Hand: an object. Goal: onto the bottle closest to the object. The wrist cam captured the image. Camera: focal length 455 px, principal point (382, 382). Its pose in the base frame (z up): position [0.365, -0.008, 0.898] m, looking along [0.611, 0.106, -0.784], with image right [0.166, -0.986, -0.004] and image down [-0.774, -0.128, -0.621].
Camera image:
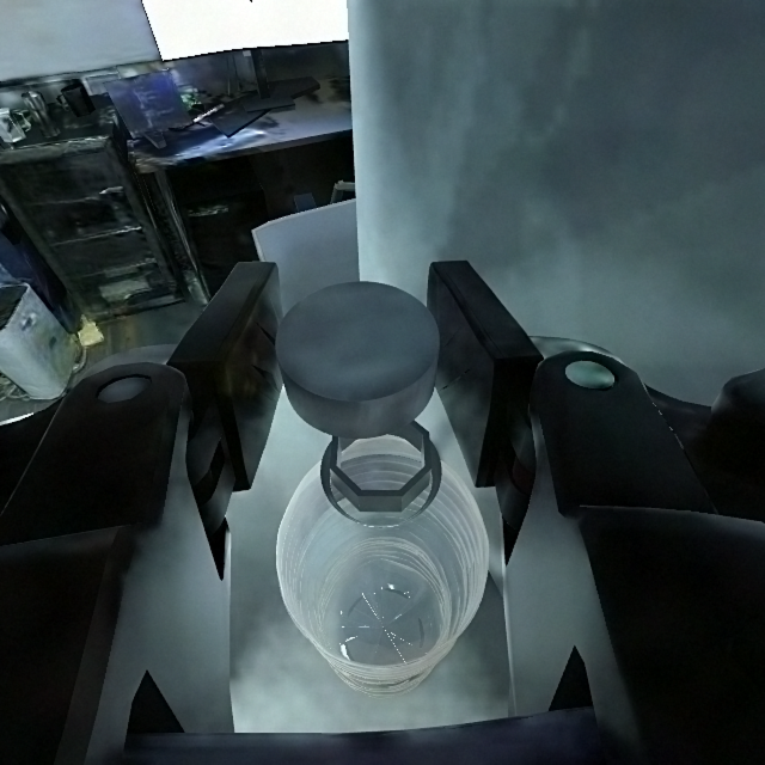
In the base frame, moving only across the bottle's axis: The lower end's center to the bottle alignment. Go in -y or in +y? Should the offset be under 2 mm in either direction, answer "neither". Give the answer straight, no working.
-y

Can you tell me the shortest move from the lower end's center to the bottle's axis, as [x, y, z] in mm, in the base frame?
[-4.6, -4.5, 0.0]

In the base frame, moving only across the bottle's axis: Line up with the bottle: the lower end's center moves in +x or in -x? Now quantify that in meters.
-x, 0.005 m

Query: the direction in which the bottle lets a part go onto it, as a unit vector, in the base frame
[0.00, 0.00, -1.00]

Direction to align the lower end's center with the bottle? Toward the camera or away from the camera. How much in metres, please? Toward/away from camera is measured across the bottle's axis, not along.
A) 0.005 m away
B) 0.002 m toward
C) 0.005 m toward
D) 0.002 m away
C

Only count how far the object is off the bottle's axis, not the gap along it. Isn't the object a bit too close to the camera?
No

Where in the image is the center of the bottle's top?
(380, 449)

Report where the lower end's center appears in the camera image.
(360, 375)

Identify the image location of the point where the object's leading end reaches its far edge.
(359, 322)

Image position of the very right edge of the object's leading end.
(434, 371)

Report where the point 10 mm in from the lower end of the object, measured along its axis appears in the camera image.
(357, 338)

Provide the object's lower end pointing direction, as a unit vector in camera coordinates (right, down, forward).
[0.01, 0.61, 0.79]

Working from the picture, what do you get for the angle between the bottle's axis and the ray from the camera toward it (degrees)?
30.0°

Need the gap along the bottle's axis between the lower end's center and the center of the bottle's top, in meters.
0.018 m

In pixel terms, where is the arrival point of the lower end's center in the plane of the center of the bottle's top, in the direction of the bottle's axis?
(364, 428)
